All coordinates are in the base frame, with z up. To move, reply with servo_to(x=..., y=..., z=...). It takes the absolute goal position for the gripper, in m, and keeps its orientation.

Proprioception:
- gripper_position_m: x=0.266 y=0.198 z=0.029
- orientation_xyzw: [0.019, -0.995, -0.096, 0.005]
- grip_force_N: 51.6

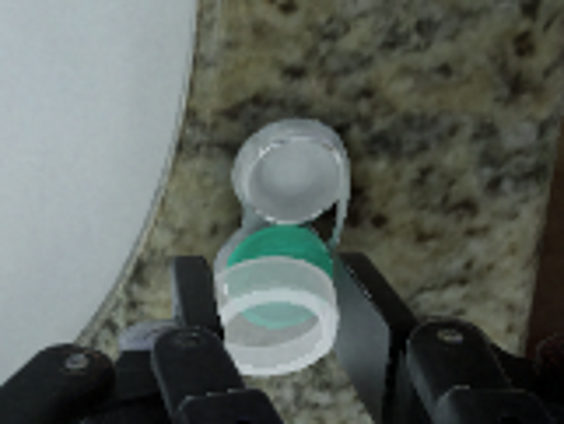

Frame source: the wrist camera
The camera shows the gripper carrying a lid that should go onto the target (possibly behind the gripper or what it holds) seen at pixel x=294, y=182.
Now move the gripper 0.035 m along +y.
servo_to(x=0.266, y=0.233, z=0.029)

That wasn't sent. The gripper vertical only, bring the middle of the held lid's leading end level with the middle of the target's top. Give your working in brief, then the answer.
Now at x=0.266 y=0.198 z=0.029
Move by x=0.000 y=0.000 z=-0.044
x: 0.266 + 0.000 = 0.266
y: 0.198 + 0.000 = 0.198
z: 0.029 - 0.044 = -0.015
=> servo_to(x=0.266, y=0.198, z=-0.015)
